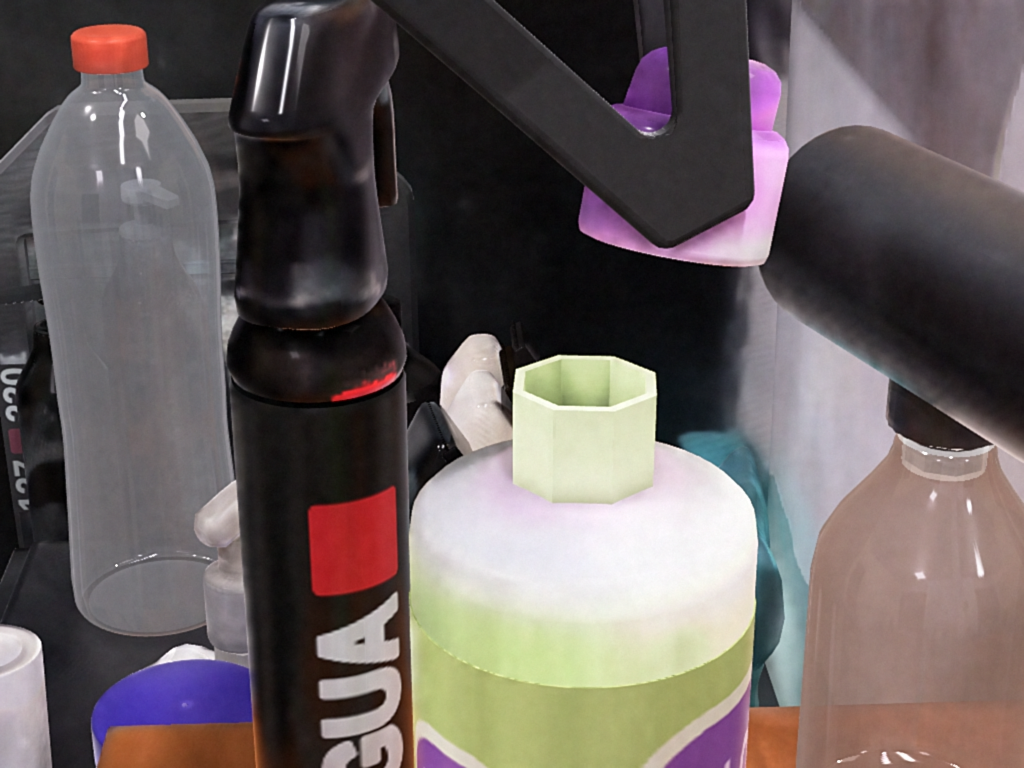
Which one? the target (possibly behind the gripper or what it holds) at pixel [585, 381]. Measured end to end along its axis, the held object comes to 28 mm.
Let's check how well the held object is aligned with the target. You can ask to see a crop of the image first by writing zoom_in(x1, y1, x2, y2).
zoom_in(340, 110, 860, 630)
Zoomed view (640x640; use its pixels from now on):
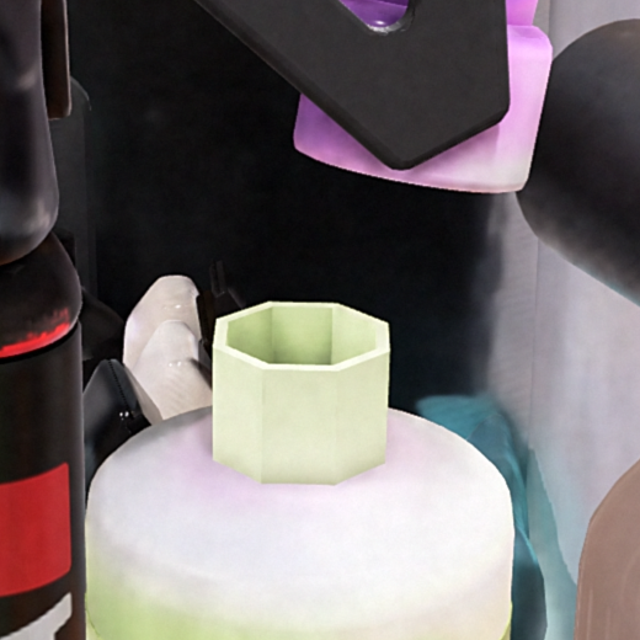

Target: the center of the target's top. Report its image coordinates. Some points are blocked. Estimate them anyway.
x=301, y=334

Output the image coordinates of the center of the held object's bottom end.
x=407, y=169

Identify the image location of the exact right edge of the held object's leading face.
x=524, y=189

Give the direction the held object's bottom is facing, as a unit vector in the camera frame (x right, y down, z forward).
[-0.17, 0.96, 0.21]

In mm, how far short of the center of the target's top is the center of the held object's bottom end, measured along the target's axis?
21 mm

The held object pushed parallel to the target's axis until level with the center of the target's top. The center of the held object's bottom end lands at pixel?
x=401, y=331

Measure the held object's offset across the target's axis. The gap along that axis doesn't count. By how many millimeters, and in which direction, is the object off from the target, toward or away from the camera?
2 mm away from the camera

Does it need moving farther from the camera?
No.

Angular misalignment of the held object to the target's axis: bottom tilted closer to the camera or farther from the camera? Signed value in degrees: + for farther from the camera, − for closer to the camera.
-12

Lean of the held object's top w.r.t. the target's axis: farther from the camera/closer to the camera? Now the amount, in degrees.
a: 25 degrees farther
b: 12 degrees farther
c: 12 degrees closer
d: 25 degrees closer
b

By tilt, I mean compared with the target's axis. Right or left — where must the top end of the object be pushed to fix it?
It must be pushed to the left.

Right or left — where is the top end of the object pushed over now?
It is pushed over to the right.
